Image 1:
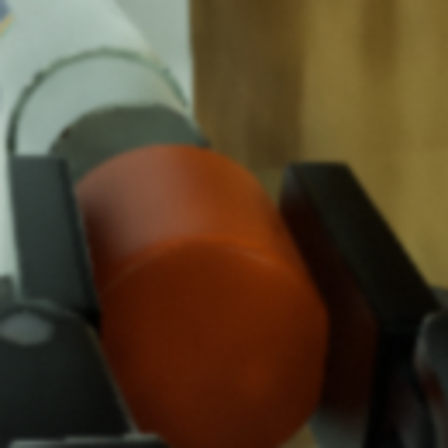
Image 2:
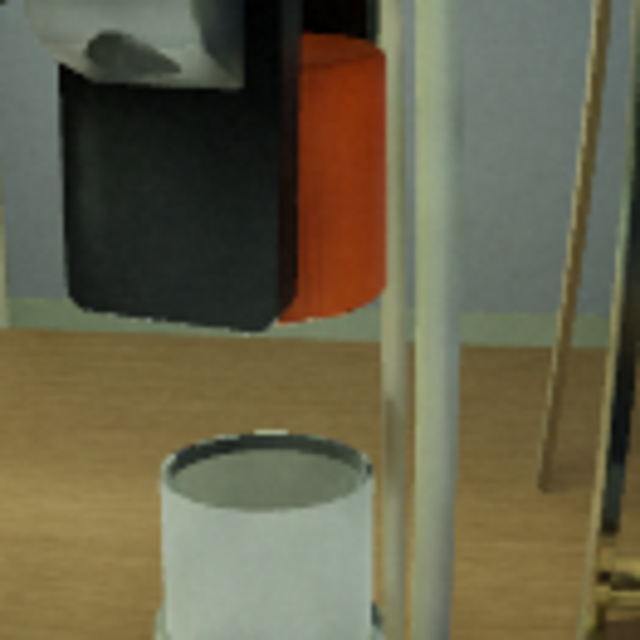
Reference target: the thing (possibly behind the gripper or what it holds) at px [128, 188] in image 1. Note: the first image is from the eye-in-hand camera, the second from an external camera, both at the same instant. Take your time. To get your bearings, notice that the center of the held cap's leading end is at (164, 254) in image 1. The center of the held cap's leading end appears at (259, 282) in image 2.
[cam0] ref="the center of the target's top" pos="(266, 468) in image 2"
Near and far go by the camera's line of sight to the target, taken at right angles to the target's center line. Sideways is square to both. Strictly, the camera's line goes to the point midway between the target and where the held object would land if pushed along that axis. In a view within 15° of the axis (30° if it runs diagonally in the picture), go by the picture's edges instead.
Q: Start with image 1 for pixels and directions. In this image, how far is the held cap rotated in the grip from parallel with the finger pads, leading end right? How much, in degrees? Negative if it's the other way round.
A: 1
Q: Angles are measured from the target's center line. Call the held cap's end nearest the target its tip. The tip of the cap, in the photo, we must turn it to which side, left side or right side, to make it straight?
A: left
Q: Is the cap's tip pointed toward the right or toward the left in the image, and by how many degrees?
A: Toward the right, 5°
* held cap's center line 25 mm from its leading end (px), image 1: (199, 362)
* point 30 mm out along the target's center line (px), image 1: (184, 287)
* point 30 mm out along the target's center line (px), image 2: (261, 203)
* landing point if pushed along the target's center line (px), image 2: (263, 469)
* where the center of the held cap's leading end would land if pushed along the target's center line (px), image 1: (126, 186)
